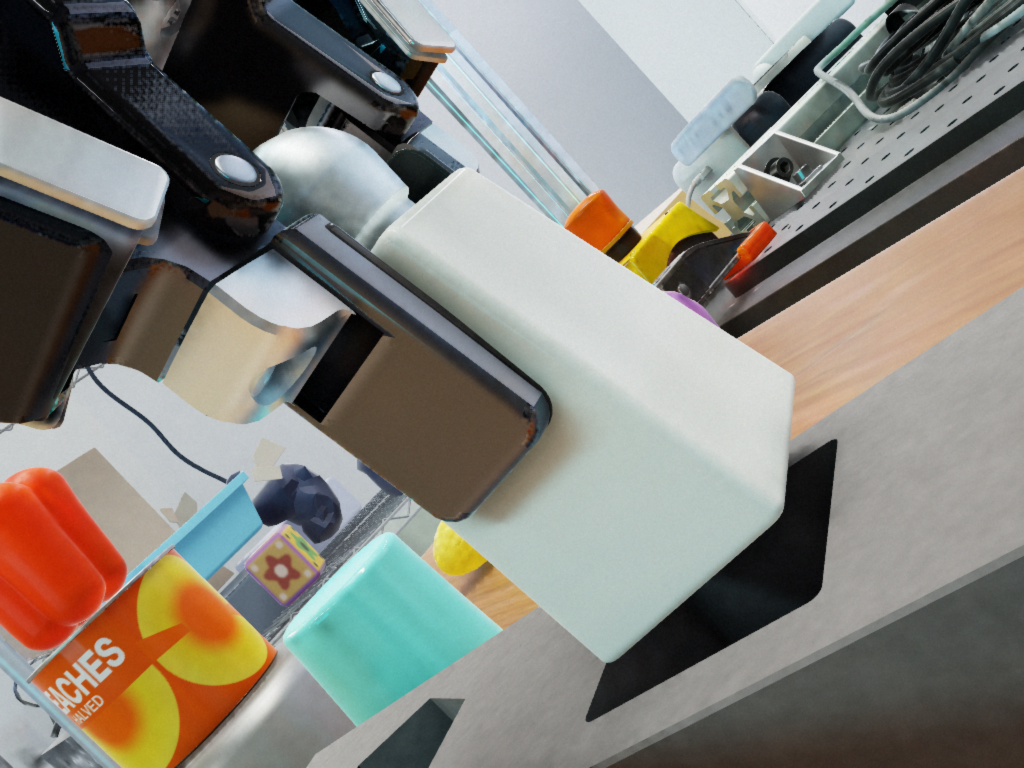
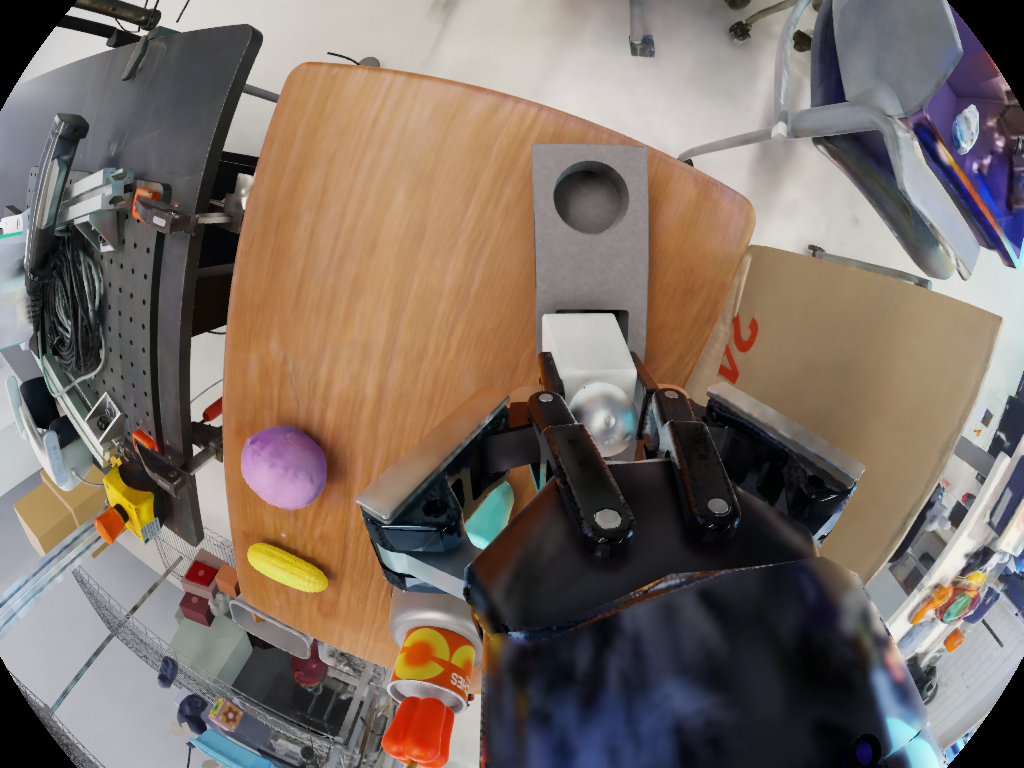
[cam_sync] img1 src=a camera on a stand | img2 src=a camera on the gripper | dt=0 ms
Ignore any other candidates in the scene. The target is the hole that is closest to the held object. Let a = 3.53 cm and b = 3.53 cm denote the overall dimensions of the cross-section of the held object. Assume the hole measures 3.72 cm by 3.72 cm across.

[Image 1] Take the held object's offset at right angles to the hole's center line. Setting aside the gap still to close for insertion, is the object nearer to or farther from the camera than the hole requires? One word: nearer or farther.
farther
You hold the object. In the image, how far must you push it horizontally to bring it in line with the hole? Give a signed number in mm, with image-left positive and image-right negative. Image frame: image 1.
+4 mm
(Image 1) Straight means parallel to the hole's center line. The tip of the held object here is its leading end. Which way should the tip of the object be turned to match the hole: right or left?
Left
